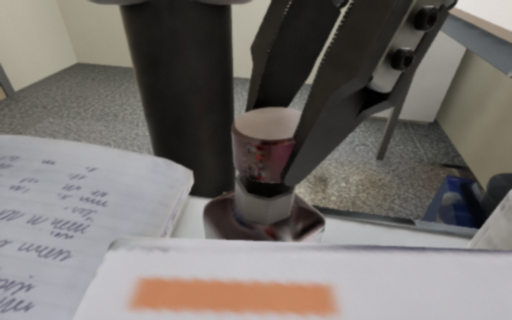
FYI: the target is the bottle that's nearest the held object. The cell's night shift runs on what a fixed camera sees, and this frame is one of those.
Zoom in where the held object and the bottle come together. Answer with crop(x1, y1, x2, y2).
crop(230, 100, 360, 230)
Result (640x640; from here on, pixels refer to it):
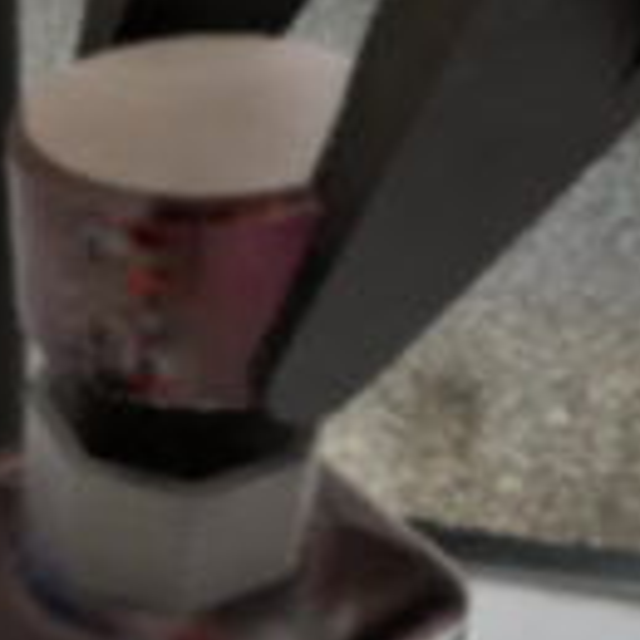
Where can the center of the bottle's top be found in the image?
(177, 388)
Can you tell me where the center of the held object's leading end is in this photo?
(211, 299)
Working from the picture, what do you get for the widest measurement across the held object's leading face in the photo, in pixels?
385 px
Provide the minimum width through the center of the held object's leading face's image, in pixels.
206 px
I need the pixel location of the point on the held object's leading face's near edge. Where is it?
(203, 416)
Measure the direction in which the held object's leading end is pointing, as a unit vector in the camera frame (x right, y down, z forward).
[0.03, 0.85, 0.53]
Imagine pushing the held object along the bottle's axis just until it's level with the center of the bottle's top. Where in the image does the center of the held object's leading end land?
(205, 376)
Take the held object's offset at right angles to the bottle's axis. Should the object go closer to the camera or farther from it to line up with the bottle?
Closer
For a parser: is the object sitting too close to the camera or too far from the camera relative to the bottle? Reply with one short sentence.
It is too far from the camera.
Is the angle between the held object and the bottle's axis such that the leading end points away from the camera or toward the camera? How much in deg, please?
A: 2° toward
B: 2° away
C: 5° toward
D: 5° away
C
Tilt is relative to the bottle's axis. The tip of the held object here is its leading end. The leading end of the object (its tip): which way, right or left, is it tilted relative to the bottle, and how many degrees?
Right, 4°
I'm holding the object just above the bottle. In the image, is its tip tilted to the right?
Yes
